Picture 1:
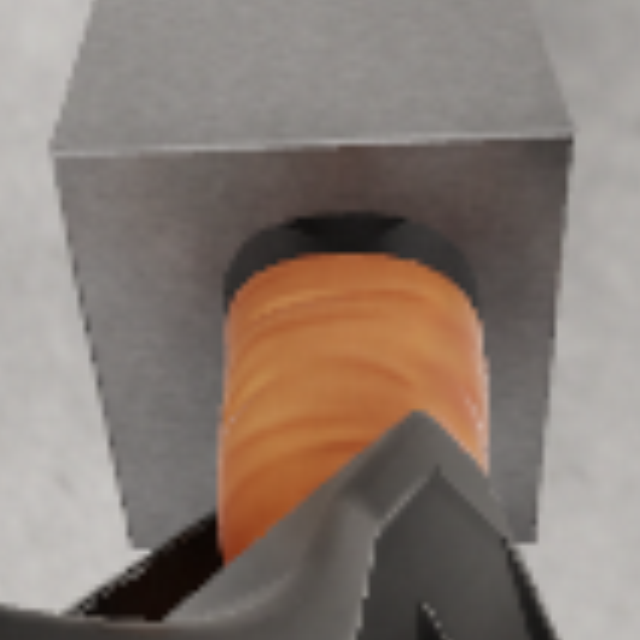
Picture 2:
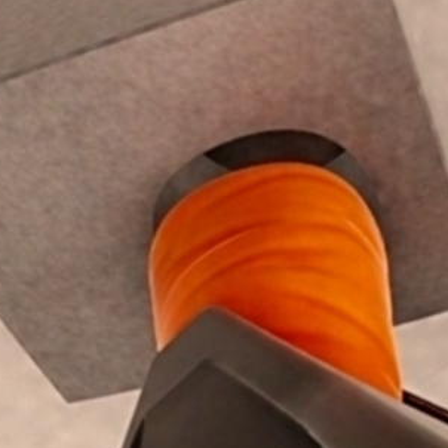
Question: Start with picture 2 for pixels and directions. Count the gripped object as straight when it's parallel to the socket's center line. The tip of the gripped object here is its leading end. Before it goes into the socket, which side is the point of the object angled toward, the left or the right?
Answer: It's angled toward the left.
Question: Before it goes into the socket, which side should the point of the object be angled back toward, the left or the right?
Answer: It should be angled back toward the right.
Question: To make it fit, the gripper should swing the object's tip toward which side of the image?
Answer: Right
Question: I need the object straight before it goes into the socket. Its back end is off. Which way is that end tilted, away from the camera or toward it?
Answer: Toward the camera.
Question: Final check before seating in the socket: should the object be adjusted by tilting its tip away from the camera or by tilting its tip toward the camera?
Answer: It should be adjusted by tilting its tip 3° toward the camera.
